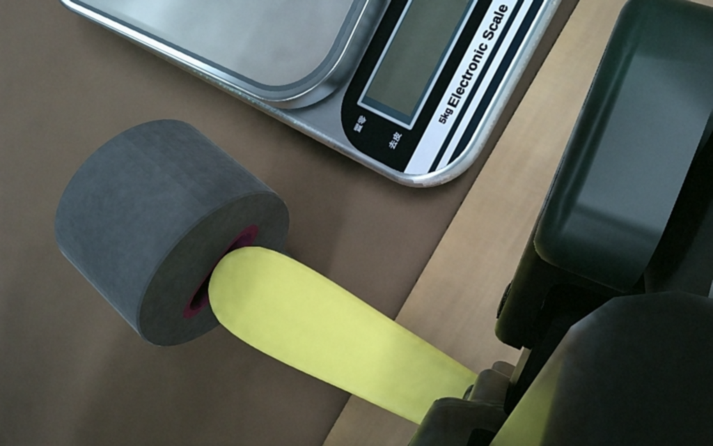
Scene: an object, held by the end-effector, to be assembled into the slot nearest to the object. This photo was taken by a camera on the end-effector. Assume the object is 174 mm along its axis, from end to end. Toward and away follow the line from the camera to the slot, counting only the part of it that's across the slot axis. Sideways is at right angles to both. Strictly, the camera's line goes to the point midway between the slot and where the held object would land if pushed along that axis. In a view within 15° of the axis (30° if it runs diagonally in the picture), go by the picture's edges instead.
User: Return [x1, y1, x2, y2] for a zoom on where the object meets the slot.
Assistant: [130, 46, 530, 446]
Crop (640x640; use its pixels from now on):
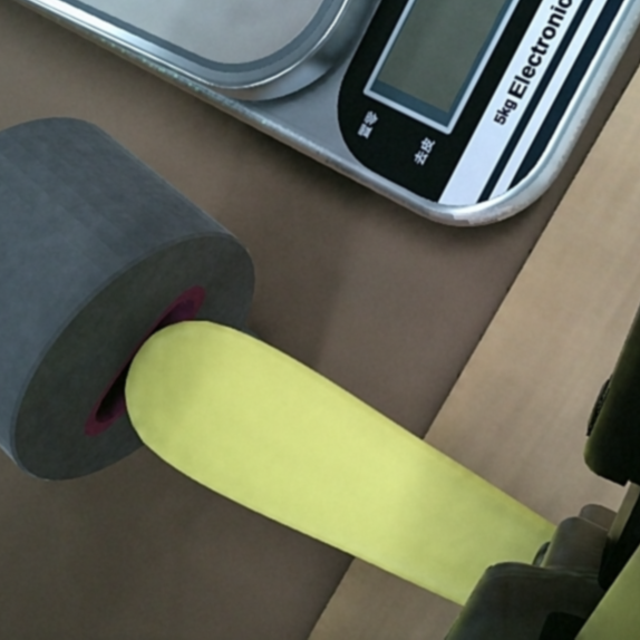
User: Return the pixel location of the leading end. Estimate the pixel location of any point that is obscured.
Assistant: (135, 359)
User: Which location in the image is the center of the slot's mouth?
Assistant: (145, 361)
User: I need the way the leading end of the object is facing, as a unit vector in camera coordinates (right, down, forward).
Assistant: [-0.86, -0.43, 0.28]
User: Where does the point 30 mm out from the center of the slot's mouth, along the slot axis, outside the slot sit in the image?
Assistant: (270, 477)
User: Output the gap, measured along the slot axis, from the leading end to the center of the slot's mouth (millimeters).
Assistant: 3 mm
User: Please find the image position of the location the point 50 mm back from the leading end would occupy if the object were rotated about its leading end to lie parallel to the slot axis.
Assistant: (368, 574)
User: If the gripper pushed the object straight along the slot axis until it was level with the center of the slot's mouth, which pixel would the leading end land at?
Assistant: (122, 347)
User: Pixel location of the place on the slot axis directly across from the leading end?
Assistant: (157, 372)
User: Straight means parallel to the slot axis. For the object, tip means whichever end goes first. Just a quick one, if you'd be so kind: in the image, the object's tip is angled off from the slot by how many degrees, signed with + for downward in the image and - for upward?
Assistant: +12°
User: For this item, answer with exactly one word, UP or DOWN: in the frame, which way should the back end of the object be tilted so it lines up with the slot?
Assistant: DOWN
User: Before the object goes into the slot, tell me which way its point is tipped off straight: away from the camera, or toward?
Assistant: Toward
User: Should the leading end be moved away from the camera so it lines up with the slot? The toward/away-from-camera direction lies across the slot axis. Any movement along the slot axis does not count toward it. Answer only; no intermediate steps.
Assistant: yes
